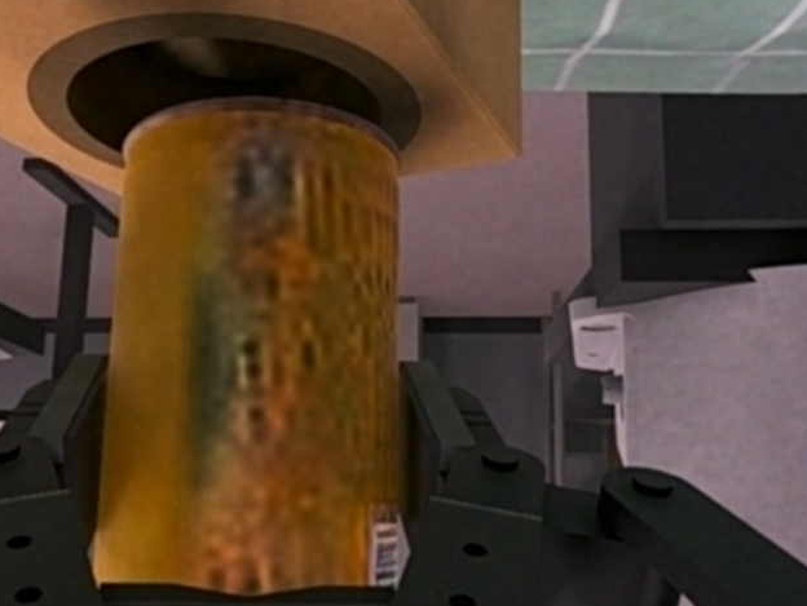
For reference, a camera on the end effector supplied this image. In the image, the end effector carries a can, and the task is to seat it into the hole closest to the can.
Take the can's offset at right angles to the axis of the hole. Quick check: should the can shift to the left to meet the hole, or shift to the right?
It should shift to the left.
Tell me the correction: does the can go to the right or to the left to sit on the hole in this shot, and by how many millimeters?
To the left, 6.8 millimeters
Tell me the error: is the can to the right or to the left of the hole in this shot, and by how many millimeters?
To the right, 6.8 millimeters
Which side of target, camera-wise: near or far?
Far.
